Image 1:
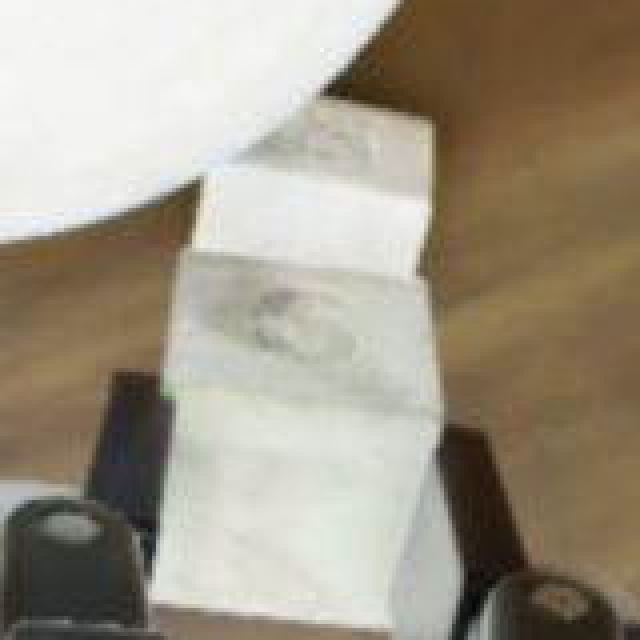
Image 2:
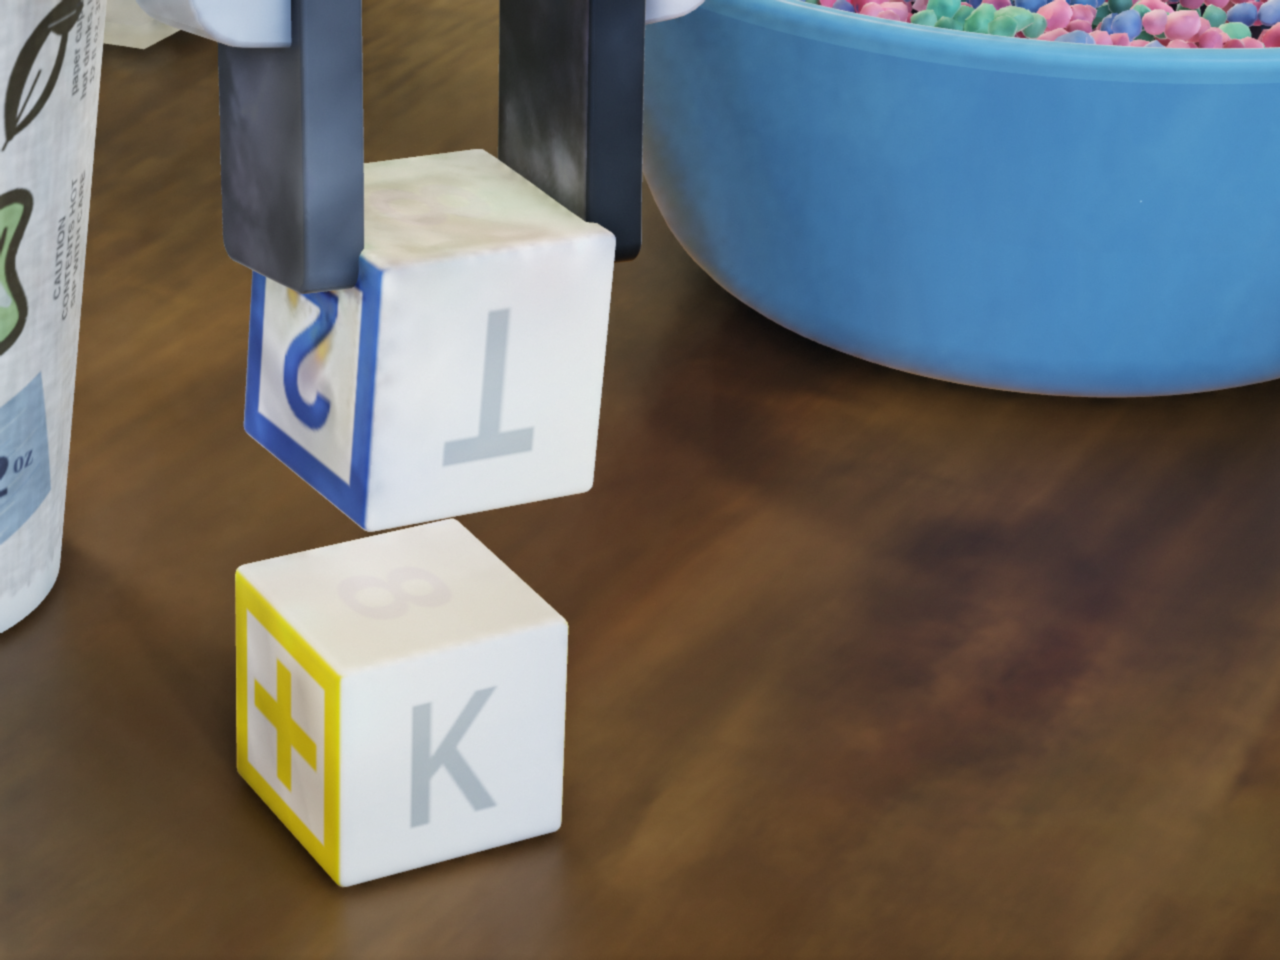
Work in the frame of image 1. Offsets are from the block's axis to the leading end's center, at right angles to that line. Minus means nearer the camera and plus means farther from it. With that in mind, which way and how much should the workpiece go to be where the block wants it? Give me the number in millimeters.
-2.6 mm
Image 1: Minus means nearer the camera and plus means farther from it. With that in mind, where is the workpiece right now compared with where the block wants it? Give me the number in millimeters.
+2.6 mm
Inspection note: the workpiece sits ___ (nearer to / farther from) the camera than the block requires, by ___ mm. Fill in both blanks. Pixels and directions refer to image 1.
Farther from, 2.6 mm
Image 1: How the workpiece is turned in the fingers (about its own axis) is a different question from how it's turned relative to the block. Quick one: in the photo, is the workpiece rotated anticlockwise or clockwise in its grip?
It's rotated anticlockwise in its grip.
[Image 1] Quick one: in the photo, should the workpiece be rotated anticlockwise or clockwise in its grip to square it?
It should be rotated clockwise in its grip.
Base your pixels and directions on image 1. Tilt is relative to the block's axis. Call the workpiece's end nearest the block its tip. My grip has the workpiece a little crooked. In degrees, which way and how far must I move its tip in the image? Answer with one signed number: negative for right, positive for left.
-4°
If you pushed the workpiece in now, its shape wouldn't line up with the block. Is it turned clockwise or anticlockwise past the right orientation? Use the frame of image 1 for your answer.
It's turned anticlockwise past it.
